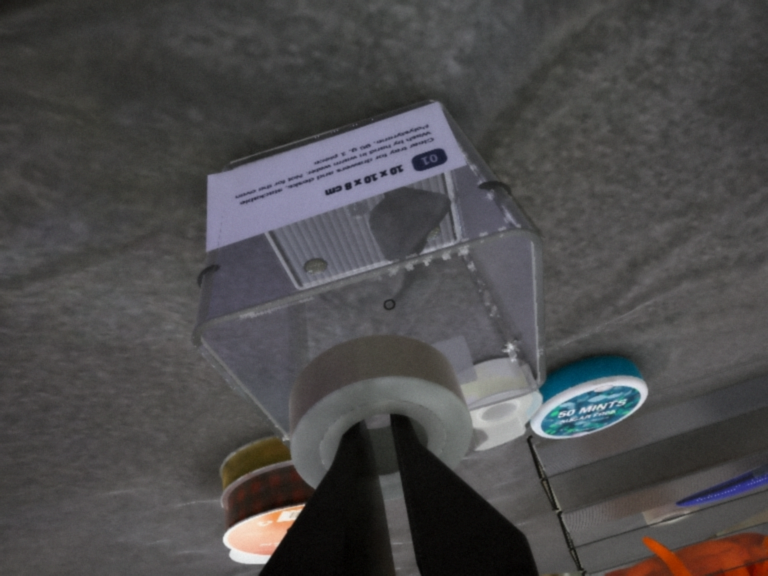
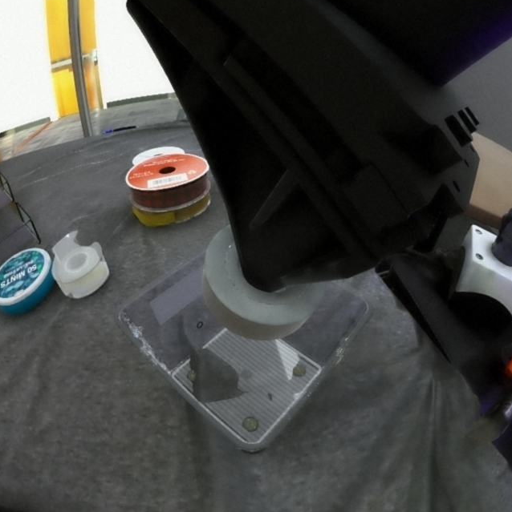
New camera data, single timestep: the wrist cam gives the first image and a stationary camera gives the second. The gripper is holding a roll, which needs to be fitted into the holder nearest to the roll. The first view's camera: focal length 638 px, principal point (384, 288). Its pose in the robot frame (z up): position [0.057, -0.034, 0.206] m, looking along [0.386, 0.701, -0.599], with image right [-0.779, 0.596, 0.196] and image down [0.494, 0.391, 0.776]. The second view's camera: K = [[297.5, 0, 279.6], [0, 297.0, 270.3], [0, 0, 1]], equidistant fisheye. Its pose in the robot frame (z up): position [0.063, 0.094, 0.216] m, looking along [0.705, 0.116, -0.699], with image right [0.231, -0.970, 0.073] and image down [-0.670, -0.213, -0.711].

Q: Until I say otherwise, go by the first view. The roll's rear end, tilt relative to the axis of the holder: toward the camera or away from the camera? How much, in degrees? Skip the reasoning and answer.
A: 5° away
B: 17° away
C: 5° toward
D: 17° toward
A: D
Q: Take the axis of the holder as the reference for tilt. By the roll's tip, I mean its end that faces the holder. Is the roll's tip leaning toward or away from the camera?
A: It's leaning away from the camera.
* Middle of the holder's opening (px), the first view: (395, 365)
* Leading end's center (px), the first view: (375, 399)
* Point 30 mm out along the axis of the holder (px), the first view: (416, 450)
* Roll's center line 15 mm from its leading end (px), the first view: (381, 436)
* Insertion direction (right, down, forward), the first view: [-0.20, -0.78, 0.60]
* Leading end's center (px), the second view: (258, 287)
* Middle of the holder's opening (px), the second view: (244, 310)
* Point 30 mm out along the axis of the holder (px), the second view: (242, 265)
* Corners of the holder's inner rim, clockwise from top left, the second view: (113, 312), (240, 226), (373, 302), (254, 451)
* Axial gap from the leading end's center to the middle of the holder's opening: 10.8 mm
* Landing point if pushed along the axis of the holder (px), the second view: (258, 301)
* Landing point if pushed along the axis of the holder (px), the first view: (368, 370)
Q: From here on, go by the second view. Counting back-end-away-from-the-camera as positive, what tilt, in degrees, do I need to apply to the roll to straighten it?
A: 12 degrees
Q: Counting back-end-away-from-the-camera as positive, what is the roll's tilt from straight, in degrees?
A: -12 degrees
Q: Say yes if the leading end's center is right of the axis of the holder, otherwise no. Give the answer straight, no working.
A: Yes
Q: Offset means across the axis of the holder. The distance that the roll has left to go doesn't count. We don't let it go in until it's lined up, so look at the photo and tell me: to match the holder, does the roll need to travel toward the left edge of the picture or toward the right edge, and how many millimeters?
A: Toward the left edge, 7.1 mm
